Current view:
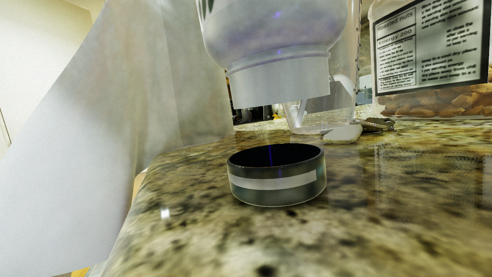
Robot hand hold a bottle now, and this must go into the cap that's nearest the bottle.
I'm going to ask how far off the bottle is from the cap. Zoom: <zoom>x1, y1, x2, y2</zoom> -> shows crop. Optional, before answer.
<zoom>150, 0, 410, 260</zoom>
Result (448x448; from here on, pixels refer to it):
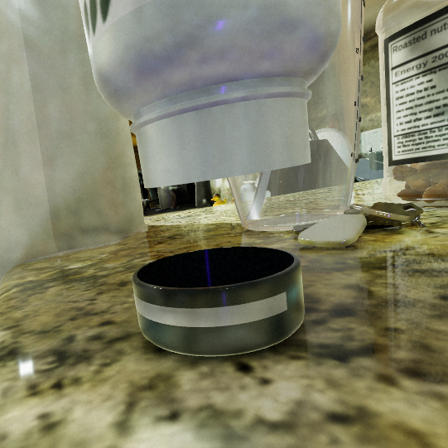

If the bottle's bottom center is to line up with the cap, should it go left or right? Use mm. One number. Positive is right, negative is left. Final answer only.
-5

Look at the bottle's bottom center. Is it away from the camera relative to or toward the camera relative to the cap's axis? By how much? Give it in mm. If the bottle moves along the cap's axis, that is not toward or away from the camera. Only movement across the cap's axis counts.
toward, 1 mm

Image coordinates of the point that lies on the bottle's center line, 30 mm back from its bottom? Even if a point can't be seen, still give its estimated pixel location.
(206, 32)

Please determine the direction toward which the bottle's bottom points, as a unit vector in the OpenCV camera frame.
[0.16, 0.97, 0.19]

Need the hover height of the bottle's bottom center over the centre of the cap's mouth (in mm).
21 mm

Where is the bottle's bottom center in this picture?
(223, 175)

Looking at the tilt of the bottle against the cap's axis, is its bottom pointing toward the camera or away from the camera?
away

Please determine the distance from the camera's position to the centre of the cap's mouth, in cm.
8.0 cm

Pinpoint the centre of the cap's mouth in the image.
(212, 263)

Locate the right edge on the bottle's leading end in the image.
(307, 162)

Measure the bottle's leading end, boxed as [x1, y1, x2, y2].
[144, 162, 310, 188]

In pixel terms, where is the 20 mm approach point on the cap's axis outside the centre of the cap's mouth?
(202, 180)

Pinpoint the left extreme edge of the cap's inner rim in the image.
(138, 270)

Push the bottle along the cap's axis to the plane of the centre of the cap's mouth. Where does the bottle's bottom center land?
(232, 262)

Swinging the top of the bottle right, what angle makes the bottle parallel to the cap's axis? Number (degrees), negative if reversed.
1

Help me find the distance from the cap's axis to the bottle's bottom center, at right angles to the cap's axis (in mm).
5 mm
